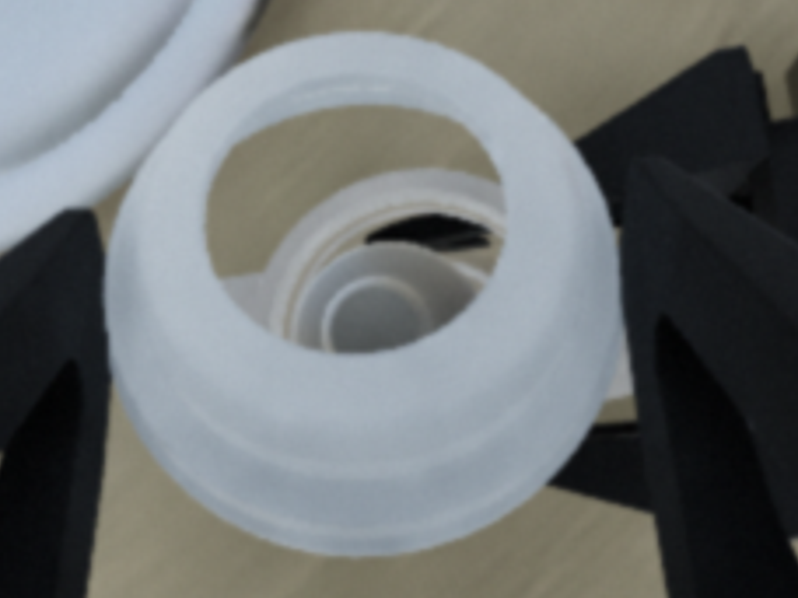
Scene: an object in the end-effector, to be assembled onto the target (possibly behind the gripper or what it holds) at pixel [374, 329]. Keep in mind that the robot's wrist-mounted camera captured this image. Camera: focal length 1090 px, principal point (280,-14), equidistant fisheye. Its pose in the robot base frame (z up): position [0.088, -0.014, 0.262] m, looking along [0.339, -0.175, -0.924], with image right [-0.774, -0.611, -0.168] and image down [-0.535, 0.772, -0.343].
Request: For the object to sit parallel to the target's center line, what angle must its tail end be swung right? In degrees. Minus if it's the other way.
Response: -4
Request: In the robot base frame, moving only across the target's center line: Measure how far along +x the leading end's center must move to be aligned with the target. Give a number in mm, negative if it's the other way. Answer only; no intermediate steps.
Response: -2
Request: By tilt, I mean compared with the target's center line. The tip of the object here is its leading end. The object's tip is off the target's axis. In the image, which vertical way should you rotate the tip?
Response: Up
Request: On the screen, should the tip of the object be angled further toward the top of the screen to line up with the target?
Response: Yes
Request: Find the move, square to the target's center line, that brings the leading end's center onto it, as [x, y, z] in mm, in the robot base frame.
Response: [-1.8, 1.7, 0.0]
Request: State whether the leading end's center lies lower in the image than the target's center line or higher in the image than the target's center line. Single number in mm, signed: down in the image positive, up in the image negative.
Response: -2
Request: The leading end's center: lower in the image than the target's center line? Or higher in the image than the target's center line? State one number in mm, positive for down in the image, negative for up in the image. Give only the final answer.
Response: -2
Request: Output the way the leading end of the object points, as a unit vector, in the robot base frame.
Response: [-0.12, 0.25, -0.96]
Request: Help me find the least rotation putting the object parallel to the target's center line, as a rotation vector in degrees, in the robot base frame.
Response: [-15, -7, 0]
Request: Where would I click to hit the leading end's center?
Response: (363,302)
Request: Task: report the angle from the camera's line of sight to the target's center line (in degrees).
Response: 5°
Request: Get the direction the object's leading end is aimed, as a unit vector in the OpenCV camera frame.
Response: [0.10, 0.59, 0.80]
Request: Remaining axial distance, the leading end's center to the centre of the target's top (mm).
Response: Unclear from nearly end-on: probably 1 to 14 mm. A look from the side would help.
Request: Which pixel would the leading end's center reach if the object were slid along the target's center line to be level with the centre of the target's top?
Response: (370,307)
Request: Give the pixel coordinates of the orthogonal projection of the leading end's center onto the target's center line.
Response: (367,326)
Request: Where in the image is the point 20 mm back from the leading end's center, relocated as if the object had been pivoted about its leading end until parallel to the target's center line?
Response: (340,288)
